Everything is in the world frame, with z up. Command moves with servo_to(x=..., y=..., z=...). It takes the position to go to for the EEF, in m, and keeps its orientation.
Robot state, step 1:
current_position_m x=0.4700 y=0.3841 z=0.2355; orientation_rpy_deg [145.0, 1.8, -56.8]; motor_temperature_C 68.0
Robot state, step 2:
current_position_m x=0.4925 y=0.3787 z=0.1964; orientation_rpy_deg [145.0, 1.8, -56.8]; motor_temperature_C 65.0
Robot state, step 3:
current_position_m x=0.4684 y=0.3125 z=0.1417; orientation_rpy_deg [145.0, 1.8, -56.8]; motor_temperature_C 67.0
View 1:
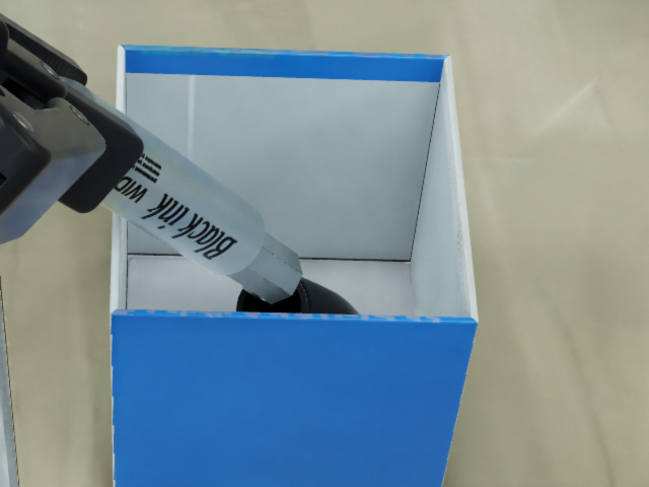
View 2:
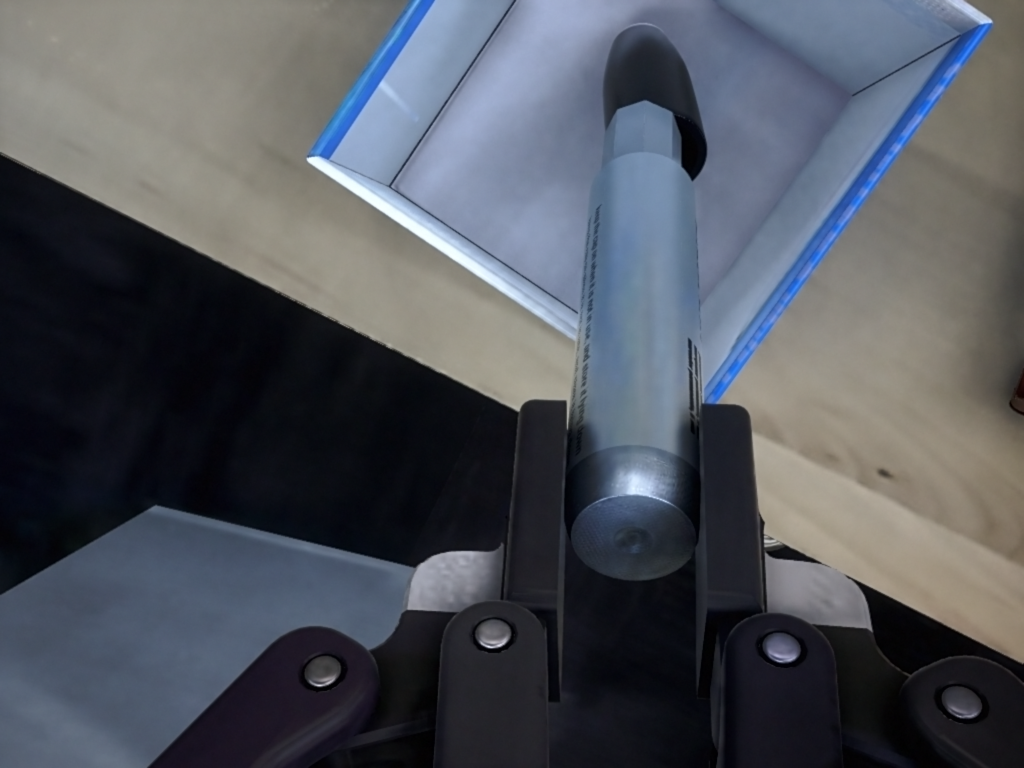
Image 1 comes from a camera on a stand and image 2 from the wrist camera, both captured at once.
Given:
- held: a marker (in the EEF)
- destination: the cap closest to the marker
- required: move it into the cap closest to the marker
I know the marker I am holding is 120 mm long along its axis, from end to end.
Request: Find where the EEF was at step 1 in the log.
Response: x=0.4700 y=0.3841 z=0.2355
